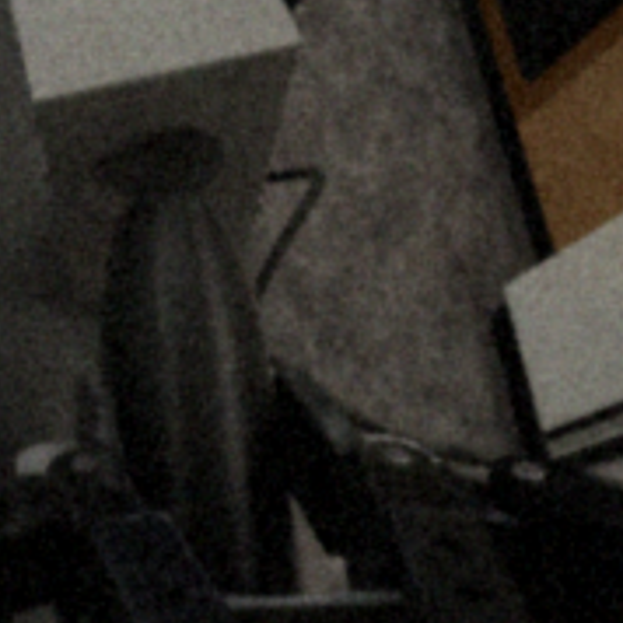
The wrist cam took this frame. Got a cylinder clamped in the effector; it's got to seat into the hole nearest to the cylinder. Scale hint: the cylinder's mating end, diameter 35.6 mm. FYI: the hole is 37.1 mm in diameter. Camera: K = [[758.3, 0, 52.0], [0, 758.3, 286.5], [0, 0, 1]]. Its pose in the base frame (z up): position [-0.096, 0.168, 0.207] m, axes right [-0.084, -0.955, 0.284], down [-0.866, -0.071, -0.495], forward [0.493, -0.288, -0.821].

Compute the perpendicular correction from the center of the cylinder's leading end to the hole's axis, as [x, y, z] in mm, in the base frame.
[0.0, 0.0, 0.0]
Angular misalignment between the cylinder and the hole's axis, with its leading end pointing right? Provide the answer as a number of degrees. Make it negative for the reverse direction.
10
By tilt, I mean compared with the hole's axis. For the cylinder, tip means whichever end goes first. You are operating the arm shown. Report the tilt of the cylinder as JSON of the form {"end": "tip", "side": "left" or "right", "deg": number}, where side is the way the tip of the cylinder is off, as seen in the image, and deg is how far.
{"end": "tip", "side": "right", "deg": 10}
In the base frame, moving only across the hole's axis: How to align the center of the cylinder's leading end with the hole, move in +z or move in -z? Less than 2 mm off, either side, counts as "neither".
neither
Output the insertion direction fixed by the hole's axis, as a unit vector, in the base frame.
[0.99, 0.11, 0.00]
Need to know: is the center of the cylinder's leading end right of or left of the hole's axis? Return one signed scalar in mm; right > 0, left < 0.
0
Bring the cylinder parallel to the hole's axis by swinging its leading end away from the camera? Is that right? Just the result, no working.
yes
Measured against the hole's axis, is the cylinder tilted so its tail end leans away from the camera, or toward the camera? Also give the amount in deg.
away, 4°
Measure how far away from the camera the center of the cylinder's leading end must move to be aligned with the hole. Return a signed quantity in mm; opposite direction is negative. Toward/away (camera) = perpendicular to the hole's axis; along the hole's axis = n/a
0
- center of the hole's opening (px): (155, 174)
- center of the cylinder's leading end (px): (166, 212)
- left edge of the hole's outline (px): (86, 197)
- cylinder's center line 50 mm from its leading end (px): (187, 411)
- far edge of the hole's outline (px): (166, 210)
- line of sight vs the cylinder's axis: 64°
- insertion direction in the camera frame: [-0.19, -0.87, 0.46]
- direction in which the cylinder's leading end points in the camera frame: [-0.04, -0.93, 0.36]
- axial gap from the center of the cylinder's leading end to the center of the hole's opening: 12 mm
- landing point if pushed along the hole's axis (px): (154, 174)
